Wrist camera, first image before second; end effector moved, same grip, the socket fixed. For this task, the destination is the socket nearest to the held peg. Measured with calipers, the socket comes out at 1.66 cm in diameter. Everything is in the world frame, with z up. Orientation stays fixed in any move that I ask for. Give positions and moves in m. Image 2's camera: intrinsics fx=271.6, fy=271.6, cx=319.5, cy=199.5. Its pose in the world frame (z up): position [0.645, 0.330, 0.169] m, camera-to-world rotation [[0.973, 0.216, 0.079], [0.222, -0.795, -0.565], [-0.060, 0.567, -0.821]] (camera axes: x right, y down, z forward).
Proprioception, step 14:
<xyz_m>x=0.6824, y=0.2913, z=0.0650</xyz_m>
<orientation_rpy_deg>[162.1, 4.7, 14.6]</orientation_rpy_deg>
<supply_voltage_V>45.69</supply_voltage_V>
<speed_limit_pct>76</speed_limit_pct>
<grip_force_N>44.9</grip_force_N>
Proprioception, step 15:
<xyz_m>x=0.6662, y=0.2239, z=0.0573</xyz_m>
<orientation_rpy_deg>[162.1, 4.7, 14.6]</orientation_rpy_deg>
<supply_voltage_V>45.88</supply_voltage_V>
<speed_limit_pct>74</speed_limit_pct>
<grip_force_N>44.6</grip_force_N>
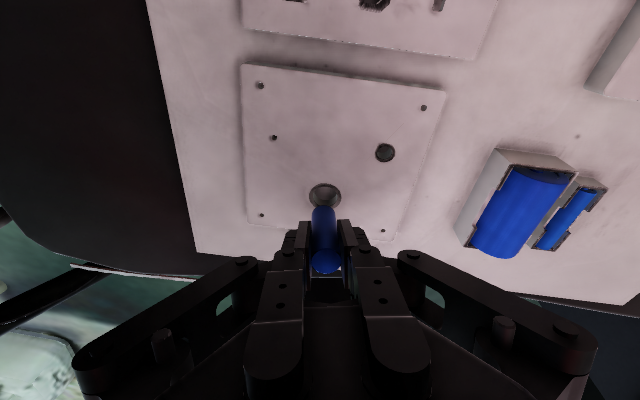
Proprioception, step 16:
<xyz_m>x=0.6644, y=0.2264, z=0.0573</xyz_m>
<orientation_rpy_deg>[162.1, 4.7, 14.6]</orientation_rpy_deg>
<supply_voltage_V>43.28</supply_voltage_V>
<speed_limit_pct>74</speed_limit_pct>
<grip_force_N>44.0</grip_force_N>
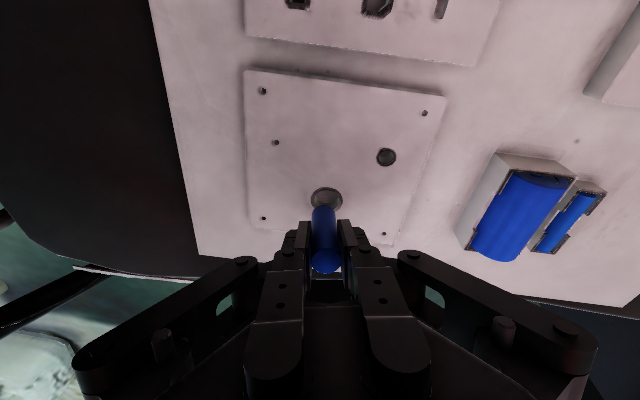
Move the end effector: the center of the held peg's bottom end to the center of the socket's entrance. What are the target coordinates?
x=0.6650, y=0.2314, z=0.0466
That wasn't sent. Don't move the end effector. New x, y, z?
x=0.6644, y=0.2264, z=0.0573
